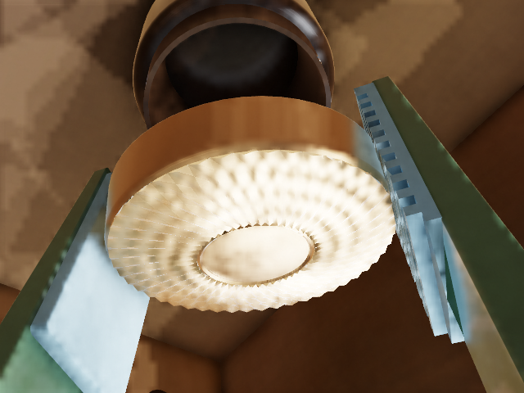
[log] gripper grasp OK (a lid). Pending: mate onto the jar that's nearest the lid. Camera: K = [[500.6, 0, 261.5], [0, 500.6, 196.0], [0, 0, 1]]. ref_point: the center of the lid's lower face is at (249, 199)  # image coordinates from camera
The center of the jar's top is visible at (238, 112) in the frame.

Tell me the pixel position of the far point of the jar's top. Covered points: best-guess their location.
(248, 187)
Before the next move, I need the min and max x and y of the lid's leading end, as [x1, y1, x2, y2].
[108, 95, 382, 267]
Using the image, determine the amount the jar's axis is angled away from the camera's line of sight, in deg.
28
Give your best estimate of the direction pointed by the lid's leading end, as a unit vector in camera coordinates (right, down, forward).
[-0.11, -0.79, 0.61]
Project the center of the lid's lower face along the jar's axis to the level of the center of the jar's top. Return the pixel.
(239, 123)
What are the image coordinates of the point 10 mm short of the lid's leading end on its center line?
(254, 240)
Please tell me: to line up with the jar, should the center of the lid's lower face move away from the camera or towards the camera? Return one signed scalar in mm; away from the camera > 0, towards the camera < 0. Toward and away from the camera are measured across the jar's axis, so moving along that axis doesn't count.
-3.4
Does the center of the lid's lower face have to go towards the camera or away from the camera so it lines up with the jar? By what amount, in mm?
3.4 mm towards
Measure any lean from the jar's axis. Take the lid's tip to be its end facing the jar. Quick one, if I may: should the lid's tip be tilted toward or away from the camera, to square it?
Away
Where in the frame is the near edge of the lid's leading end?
(236, 95)
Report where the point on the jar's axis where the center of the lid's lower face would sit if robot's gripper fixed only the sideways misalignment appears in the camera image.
(248, 185)
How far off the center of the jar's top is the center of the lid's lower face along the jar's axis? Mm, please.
31.4 mm
